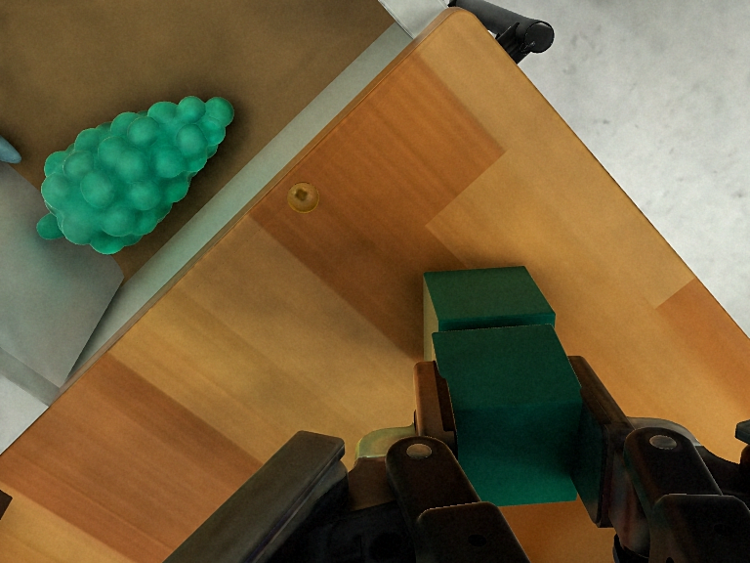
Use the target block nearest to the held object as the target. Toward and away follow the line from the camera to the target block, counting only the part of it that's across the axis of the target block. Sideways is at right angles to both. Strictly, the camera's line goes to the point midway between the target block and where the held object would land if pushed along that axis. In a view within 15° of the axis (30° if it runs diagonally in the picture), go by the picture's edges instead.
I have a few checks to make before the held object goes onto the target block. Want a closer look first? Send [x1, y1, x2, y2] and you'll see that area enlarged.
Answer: [370, 240, 600, 470]
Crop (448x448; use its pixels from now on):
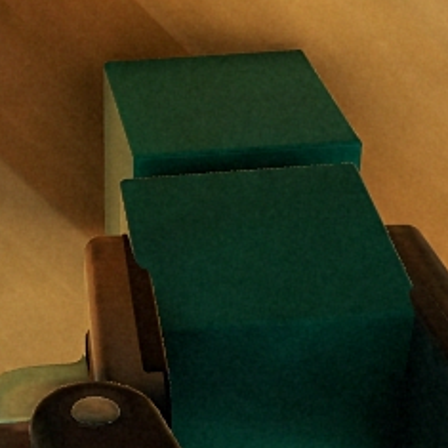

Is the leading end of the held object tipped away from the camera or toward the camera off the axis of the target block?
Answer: toward

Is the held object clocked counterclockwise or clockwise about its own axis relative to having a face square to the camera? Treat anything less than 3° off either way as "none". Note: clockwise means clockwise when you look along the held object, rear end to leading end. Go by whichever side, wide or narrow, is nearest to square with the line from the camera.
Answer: clockwise

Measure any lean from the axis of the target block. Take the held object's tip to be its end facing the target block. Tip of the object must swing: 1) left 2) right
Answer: 1

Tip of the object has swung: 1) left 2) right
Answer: 2

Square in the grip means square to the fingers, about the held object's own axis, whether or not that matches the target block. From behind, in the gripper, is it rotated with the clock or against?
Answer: against

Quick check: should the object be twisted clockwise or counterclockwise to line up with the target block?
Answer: clockwise

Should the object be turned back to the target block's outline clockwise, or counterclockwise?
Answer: clockwise

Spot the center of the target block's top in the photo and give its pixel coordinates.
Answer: (245, 247)

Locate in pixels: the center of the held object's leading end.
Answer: (234, 263)

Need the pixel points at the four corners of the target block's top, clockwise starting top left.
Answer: (135, 155), (365, 141), (346, 332), (132, 346)

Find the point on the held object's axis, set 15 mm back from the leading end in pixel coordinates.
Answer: (257, 340)

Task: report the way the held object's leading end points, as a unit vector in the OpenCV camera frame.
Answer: [-0.04, -0.49, 0.87]

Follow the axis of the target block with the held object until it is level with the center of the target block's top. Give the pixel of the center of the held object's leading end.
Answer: (228, 248)
